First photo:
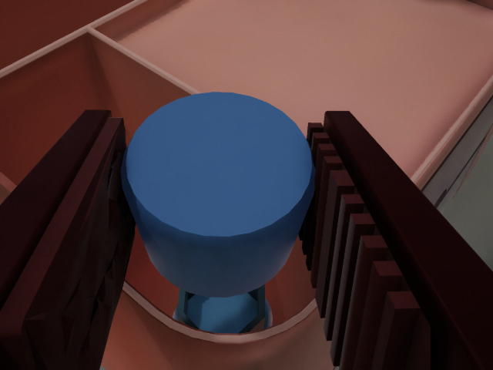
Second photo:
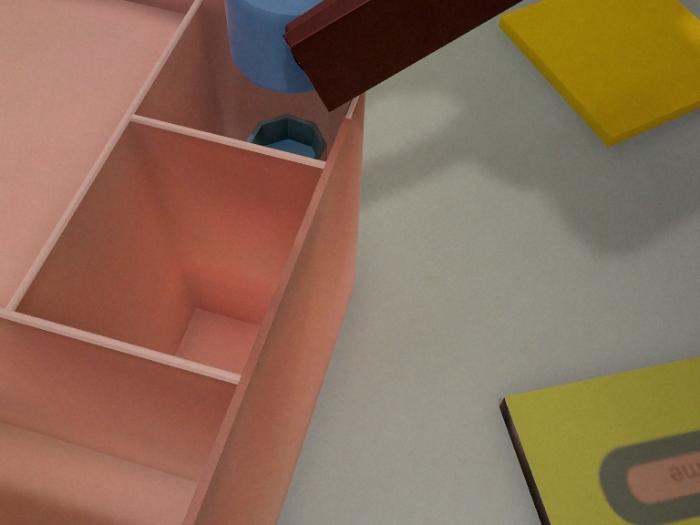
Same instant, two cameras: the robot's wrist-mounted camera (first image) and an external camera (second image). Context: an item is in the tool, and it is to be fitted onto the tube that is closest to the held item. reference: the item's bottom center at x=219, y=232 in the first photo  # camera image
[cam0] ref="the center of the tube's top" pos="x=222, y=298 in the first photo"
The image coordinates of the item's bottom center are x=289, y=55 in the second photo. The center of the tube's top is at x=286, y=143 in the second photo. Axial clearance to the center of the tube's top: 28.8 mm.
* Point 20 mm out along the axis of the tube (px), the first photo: x=221, y=250
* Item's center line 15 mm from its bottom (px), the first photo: x=219, y=181
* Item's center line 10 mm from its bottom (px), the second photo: x=290, y=18
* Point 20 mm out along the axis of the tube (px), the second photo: x=282, y=86
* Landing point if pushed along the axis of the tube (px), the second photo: x=292, y=141
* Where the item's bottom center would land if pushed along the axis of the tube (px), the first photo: x=221, y=306

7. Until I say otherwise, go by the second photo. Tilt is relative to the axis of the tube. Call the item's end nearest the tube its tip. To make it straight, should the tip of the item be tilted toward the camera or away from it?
The tip should be tilted 2° away from the camera.

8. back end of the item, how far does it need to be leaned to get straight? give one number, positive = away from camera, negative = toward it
-2°

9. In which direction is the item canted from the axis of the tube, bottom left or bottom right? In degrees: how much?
3 deg left

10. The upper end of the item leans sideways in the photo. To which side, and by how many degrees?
Right, 3°
